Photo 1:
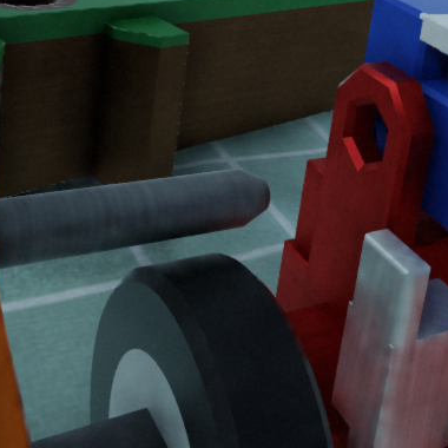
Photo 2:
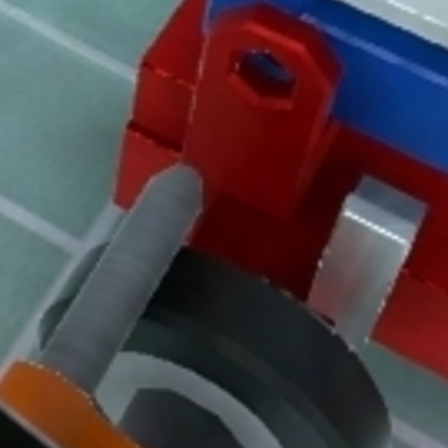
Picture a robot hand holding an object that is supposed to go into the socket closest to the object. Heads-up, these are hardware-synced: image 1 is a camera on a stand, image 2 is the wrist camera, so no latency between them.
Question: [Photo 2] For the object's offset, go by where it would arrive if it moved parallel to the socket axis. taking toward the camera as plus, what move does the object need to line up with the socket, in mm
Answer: +10 mm
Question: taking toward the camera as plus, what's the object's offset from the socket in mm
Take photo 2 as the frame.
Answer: -10 mm
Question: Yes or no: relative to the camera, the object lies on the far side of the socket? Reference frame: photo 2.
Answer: Yes
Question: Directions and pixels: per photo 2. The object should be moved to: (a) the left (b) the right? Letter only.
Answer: b
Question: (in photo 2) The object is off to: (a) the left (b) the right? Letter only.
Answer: a
